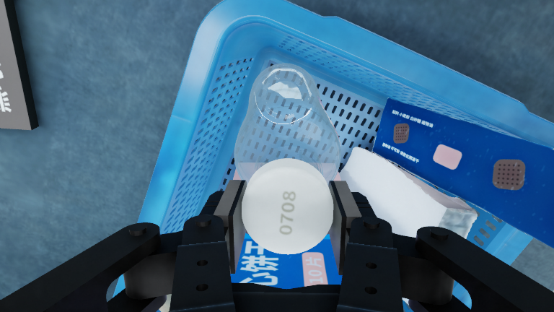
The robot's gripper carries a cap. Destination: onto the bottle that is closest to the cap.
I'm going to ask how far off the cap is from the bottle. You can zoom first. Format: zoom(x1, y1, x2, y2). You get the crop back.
zoom(220, 100, 390, 270)
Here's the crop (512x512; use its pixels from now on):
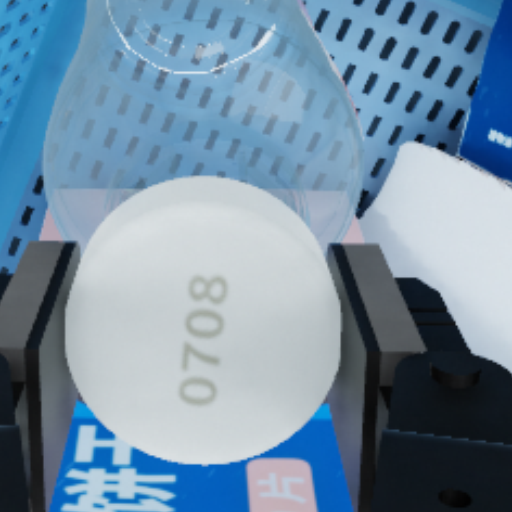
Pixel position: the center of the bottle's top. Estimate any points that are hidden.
[207, 259]
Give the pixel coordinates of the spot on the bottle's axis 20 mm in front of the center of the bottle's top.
[209, 327]
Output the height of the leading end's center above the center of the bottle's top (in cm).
1.61
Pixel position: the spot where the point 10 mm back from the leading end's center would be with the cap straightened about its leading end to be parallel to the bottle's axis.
[204, 334]
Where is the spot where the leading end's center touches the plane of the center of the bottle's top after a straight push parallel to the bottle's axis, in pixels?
[201, 243]
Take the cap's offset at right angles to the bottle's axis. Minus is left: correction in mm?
0.8 mm
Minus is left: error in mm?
-0.8 mm
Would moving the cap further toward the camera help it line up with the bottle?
No
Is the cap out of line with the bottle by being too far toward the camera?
Yes
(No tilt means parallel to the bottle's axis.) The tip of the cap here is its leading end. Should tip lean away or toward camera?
toward
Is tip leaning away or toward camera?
away
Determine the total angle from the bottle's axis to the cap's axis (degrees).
10
